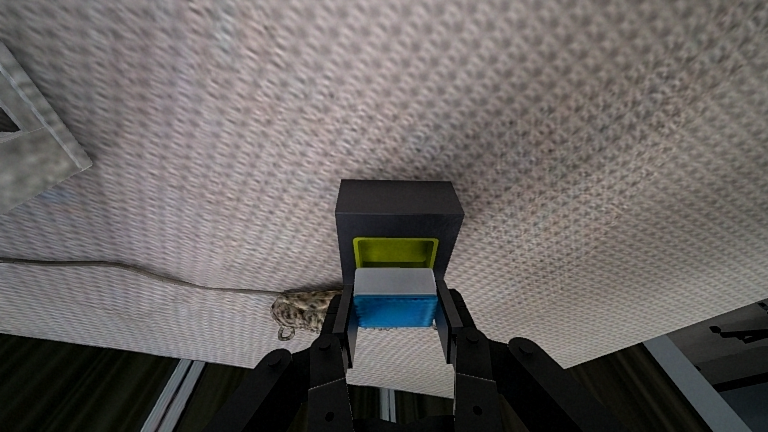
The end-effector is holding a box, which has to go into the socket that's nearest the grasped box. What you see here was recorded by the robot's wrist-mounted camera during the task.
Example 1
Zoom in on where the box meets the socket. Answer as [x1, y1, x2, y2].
[340, 230, 480, 370]
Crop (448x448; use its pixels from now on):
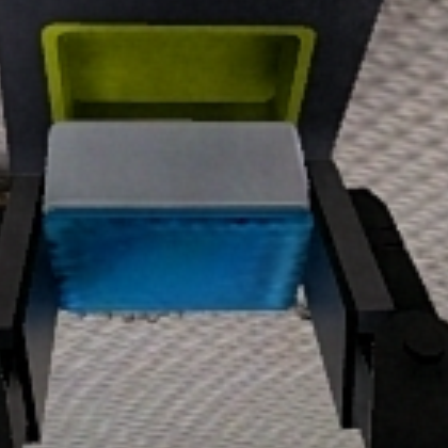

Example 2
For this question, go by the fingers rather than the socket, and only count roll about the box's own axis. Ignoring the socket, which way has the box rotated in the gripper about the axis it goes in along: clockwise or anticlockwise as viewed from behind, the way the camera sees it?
clockwise

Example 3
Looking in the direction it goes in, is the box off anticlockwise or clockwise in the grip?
clockwise

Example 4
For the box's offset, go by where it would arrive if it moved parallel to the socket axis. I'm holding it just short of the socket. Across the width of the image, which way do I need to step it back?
To the right.

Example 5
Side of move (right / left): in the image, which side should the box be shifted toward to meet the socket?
Right

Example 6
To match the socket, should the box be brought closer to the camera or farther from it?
Closer

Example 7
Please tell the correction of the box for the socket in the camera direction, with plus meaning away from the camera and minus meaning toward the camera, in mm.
-3 mm

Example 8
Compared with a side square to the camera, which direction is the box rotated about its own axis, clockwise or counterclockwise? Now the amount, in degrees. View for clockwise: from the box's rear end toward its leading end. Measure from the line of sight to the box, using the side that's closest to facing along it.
Clockwise, 5°

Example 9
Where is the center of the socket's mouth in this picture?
[176, 92]

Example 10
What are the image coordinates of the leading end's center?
[172, 170]

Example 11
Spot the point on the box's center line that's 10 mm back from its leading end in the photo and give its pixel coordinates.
[175, 218]

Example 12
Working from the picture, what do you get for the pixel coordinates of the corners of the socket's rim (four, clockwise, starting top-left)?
[56, 31], [308, 33], [279, 145], [61, 144]

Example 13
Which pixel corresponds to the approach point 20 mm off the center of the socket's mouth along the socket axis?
[183, 177]

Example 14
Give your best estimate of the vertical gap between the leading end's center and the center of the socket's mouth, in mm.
16 mm

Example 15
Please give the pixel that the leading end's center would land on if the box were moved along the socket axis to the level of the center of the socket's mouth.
[167, 102]
